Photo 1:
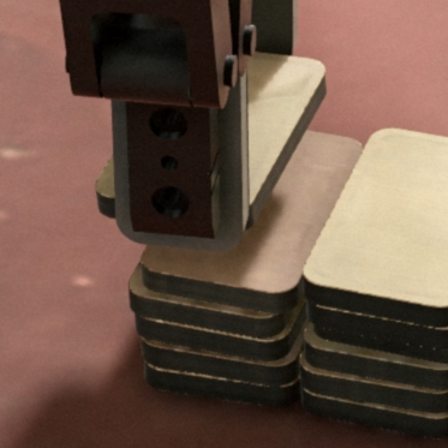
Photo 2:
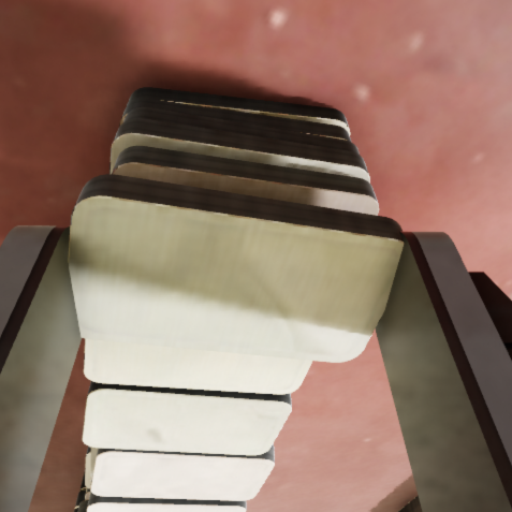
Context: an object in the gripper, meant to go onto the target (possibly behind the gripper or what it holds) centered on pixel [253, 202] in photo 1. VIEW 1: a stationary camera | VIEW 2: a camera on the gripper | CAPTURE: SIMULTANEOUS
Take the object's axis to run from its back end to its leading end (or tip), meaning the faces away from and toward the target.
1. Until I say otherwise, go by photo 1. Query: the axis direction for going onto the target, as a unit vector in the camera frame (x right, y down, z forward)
[0.03, 0.82, 0.57]
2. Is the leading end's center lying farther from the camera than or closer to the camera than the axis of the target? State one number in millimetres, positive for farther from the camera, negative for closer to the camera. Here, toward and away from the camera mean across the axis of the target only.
0.5
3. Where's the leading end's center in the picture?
(214, 148)
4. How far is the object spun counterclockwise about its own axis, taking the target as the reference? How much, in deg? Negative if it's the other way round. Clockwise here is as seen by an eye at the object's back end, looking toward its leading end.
-1
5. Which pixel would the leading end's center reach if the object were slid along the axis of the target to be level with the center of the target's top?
(216, 201)
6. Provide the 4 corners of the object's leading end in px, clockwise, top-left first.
(184, 64), (333, 82), (246, 238), (90, 216)
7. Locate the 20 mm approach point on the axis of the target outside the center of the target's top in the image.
(251, 110)
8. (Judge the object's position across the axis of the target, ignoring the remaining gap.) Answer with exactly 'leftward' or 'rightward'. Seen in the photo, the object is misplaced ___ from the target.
leftward
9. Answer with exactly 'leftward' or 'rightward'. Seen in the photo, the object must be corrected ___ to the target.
rightward
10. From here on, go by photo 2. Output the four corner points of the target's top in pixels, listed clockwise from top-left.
(109, 158), (387, 197), (339, 297), (102, 274)
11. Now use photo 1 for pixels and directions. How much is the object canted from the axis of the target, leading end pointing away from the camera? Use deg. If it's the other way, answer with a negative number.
-1
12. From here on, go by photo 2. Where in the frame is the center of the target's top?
(239, 237)
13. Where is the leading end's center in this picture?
(236, 266)
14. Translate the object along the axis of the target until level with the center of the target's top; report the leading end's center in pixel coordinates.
(237, 211)
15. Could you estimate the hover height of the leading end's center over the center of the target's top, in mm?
11.7 mm
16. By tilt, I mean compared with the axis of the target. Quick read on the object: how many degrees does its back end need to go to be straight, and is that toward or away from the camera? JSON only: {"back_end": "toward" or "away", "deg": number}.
{"back_end": "away", "deg": 4}
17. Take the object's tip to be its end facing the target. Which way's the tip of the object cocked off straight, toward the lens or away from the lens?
Away
